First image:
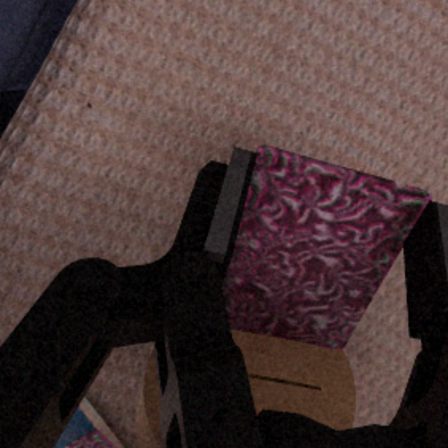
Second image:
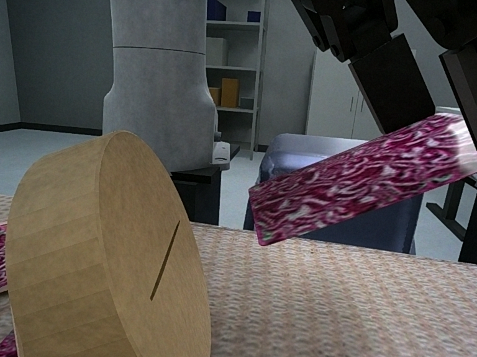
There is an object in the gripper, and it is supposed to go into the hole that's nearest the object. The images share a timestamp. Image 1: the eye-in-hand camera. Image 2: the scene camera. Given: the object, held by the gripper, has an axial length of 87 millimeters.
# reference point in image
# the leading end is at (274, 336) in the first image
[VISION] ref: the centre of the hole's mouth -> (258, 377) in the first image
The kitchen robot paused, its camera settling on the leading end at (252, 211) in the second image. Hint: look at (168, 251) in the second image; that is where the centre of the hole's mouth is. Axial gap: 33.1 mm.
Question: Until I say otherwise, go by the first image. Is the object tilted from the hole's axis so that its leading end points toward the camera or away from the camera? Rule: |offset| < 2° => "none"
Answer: Away
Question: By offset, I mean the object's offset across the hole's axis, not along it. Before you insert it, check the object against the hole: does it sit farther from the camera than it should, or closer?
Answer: Closer
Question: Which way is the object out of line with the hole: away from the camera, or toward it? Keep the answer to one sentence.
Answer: It is out of line toward the camera.
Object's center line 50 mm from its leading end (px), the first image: (313, 252)
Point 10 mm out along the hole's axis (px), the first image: (264, 363)
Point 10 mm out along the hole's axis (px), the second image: (194, 243)
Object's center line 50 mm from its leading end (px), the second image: (387, 160)
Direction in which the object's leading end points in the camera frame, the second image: [-0.93, 0.36, 0.07]
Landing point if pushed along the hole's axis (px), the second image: (165, 239)
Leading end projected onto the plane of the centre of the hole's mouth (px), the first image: (253, 385)
